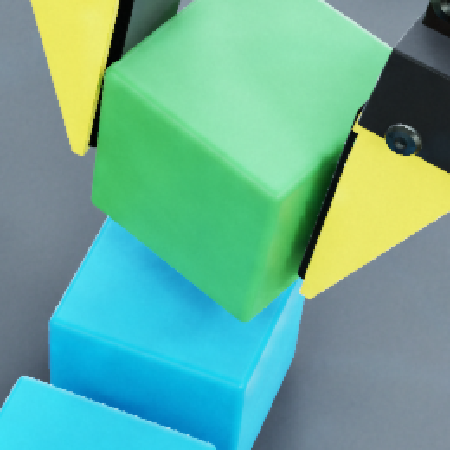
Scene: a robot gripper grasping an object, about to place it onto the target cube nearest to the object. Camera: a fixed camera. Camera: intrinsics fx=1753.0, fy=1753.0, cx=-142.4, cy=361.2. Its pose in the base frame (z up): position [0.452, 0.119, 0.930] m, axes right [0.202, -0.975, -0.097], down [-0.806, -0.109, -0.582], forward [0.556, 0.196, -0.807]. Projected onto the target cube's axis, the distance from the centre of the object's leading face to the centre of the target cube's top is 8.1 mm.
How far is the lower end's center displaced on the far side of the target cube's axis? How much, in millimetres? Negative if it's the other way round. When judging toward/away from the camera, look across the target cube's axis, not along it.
8

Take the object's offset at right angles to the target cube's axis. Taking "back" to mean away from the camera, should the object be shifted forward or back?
forward

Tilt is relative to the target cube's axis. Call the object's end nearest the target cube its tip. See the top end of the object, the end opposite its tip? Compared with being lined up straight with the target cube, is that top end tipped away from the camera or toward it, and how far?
Toward the camera, 4 degrees.

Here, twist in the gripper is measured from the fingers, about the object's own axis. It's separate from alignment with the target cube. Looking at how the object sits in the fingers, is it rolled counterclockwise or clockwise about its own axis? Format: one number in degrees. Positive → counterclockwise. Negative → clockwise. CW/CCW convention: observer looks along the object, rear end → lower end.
-12

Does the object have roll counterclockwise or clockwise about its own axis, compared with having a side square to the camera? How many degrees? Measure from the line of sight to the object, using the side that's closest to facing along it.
Clockwise, 31°

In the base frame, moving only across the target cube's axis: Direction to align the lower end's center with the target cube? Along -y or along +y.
+y

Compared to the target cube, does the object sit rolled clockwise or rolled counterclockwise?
Clockwise

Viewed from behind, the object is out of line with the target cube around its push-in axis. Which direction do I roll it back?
Counterclockwise

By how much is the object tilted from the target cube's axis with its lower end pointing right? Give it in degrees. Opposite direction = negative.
-4

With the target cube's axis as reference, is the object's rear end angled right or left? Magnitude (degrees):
Right, 4°

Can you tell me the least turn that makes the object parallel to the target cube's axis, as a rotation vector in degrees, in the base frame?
[-4, 4, 0]

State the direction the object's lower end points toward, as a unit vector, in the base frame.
[0.07, 0.06, -1.00]

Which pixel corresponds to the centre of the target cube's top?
[182, 279]

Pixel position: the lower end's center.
[234, 204]

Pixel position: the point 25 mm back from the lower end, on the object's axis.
[260, 93]

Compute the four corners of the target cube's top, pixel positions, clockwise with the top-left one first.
[126, 177], [317, 237], [244, 391], [45, 321]

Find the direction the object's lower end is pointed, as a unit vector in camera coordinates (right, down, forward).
[0.05, 0.52, 0.86]

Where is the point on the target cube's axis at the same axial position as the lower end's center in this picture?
[185, 244]

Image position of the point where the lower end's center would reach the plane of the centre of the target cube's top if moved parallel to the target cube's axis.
[230, 240]
